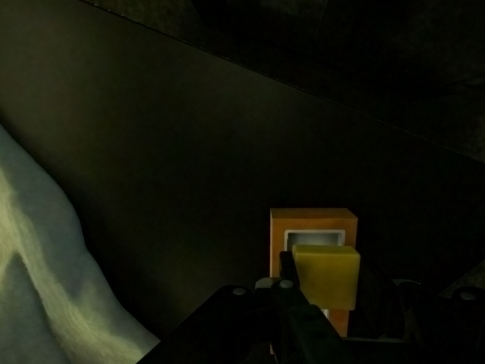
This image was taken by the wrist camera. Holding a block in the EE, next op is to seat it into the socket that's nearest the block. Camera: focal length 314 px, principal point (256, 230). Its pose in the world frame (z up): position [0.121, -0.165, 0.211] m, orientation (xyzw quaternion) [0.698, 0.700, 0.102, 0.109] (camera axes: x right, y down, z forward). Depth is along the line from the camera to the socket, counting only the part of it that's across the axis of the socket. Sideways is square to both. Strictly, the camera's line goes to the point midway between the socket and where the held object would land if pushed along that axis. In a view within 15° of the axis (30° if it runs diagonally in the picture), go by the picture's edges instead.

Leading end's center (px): (320, 271)
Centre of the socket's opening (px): (313, 256)
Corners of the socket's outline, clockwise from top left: (287, 232), (342, 232), (338, 279), (286, 279)
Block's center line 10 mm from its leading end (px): (323, 277)
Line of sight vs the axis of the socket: 24°
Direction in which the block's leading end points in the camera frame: [0.02, -0.22, 0.97]
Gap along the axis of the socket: 26.0 mm
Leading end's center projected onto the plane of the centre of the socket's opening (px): (312, 253)
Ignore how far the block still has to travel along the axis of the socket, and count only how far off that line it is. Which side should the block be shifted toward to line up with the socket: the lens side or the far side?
the far side
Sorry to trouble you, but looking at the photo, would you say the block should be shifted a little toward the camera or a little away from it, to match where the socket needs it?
away
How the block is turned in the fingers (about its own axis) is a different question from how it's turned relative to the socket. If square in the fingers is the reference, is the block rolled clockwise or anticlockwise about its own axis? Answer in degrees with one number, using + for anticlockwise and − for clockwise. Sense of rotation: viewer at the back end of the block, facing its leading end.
-1
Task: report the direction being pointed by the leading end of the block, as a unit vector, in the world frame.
[0.07, 0.02, -1.00]
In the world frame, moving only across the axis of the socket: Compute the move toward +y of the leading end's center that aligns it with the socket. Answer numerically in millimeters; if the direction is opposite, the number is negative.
0.6
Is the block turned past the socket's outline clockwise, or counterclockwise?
clockwise
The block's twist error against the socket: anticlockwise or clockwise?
The twist error is clockwise.
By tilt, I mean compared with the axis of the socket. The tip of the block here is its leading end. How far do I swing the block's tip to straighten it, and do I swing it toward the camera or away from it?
4°, toward the camera
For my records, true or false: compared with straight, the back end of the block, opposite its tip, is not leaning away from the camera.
True
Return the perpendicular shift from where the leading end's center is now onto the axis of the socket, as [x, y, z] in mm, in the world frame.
[1.7, 0.6, 0.0]
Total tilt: 4°
